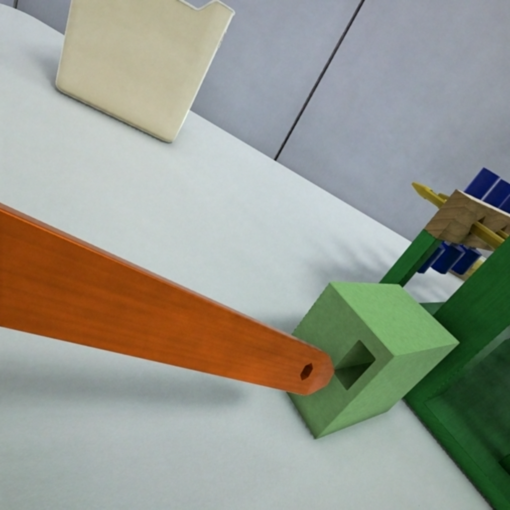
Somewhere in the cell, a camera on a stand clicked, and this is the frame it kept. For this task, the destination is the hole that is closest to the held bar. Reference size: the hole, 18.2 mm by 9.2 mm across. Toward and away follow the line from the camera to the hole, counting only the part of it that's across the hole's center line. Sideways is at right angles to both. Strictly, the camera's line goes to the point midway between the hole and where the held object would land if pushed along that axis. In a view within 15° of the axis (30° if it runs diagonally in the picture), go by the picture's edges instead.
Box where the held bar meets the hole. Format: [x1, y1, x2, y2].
[190, 200, 440, 450]
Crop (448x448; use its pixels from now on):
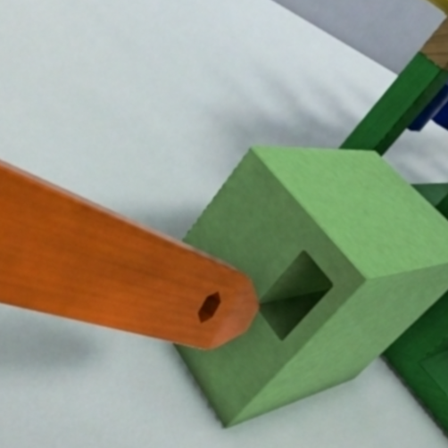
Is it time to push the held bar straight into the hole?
No. Tilt the held bar's rear end 12.7 degrees down in the image and 17.3 degrees away from the camera, pivoting on its leading end. Roll it 21.2 degrees clockwise, as seen from its rear end. Move the held bar 2.1 mm up in the image and 3.0 mm away from the camera. Then slide it straight in.
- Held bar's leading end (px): [250, 316]
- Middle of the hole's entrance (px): [292, 295]
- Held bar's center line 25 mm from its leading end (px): [184, 294]
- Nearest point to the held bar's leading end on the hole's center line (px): [235, 307]
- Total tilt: 21.3 degrees
